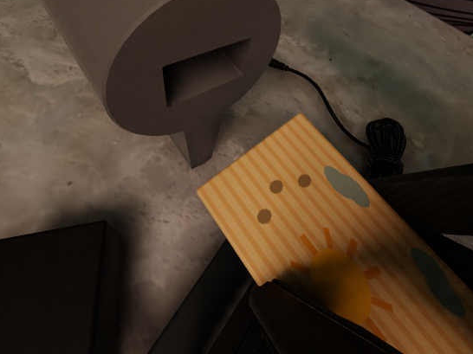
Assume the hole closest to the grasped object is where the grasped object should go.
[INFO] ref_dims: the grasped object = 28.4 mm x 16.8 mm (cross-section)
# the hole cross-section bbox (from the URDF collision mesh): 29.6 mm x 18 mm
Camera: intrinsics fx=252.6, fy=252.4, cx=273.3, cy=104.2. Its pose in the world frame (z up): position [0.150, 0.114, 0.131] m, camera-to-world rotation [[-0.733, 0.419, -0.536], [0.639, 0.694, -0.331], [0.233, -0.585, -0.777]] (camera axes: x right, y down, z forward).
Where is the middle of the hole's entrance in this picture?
(210, 71)

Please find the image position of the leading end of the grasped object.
(252, 158)

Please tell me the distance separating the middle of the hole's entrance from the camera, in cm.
8.3 cm

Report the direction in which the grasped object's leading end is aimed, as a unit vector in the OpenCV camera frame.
[-0.64, -0.70, 0.33]

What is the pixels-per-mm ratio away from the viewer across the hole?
1.8

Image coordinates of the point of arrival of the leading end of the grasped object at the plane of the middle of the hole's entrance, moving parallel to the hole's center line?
(184, 73)

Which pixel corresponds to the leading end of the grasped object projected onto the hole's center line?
(274, 147)

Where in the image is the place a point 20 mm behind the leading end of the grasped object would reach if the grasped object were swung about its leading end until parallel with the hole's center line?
(308, 228)

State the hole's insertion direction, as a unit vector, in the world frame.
[0.00, -1.00, 0.00]

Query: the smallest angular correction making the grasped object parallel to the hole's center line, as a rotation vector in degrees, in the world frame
[0, 0, 0]

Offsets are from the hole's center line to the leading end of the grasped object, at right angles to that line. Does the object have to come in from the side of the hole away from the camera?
No

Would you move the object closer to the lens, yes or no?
No

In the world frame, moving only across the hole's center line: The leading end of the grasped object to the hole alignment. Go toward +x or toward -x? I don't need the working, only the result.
-x

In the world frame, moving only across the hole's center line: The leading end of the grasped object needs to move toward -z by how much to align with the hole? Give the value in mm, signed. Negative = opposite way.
3.9

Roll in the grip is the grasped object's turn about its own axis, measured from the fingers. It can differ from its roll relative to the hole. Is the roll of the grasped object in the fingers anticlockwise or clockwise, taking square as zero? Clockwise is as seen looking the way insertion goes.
Anticlockwise

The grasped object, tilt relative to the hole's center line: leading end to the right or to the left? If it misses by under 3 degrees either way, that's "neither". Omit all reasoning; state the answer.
neither

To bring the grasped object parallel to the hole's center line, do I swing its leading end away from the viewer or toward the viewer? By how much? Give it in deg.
0 degrees

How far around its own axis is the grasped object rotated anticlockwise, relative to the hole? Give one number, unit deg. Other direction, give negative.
14

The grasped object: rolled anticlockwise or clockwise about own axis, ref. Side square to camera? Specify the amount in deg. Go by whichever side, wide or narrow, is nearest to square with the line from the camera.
Clockwise, 10 degrees

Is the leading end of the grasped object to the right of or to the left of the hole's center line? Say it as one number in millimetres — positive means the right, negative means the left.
-6.1

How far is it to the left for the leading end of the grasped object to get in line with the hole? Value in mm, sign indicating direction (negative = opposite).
-6.1

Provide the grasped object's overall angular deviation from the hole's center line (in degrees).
0 degrees
